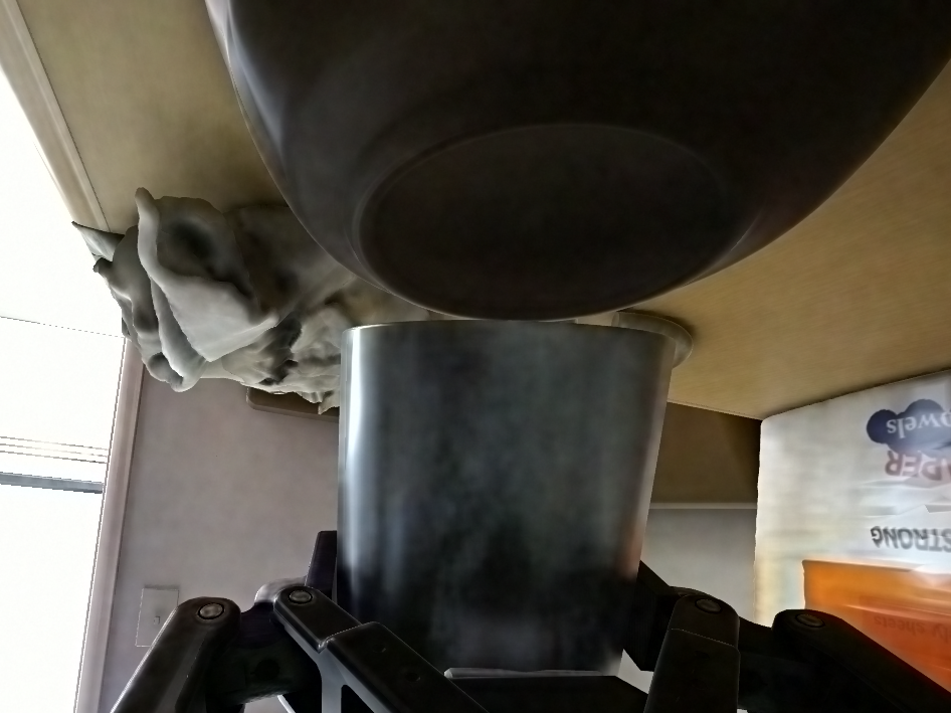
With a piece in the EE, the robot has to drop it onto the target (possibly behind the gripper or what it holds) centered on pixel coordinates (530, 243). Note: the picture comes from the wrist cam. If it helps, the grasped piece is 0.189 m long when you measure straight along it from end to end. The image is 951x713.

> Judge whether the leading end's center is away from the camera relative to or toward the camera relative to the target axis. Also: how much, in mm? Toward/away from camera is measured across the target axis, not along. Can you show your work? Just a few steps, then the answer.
Leading end at (497, 340), target at (530, 243)
Gap along the axis ≈ 34.3 mm
Pushed straight on, it lands at (507, 213)
Its miss has a component of 30.8 px toward the camera
Scale that way ≈ 2.1 px/mm
Offset = 30.8 / 2.1 = 14.7 mm
Final answer: Toward, 14.7 mm
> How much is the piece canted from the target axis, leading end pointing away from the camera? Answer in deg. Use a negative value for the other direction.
-15
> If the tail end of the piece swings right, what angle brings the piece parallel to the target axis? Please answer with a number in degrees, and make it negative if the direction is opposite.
1
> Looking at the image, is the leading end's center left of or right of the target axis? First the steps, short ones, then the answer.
Leading end at (497, 340), target at (530, 243)
Gap along the axis ≈ 34.3 mm
Pushed straight on, it lands at (507, 213)
Its miss has a component of 25.8 px left
Scale that way ≈ 3.77 px/mm
Offset = 25.8 / 3.77 = 6.8 mm
Final answer: Left
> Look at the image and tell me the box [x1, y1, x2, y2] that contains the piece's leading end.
[342, 319, 675, 352]
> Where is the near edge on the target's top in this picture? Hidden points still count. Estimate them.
(546, 115)
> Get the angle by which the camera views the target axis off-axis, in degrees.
60°
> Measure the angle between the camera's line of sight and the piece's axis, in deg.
85°
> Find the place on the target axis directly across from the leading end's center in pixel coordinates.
(522, 359)
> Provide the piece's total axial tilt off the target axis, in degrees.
15°
